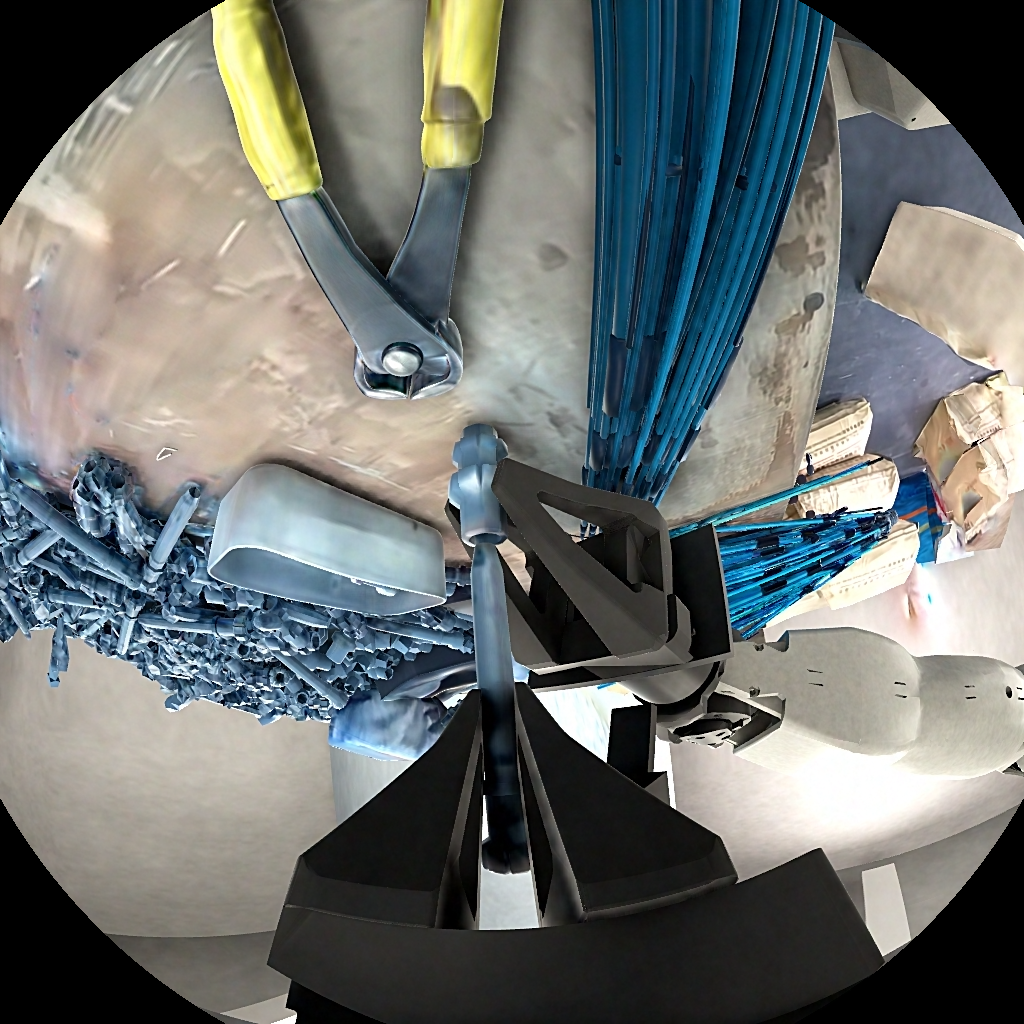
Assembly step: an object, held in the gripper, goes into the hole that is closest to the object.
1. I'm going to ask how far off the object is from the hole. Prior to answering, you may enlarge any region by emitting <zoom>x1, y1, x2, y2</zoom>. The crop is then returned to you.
<zoom>410, 500, 600, 690</zoom>
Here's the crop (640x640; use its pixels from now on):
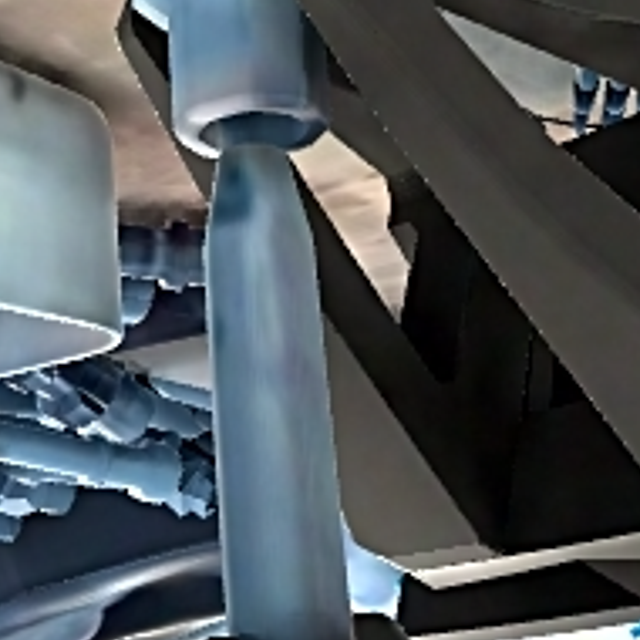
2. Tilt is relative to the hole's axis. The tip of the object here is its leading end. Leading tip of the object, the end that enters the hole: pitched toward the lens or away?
Away
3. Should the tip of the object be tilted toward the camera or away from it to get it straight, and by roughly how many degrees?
Toward the camera, 4°
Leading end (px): (251, 158)
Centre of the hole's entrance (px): (253, 132)
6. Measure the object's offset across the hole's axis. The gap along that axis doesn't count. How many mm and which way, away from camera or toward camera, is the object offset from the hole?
2.1 mm away from the camera.
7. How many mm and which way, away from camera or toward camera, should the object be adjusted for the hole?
2.1 mm toward the camera.
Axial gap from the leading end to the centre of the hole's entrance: 1.8 mm
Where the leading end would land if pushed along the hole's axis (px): (250, 141)
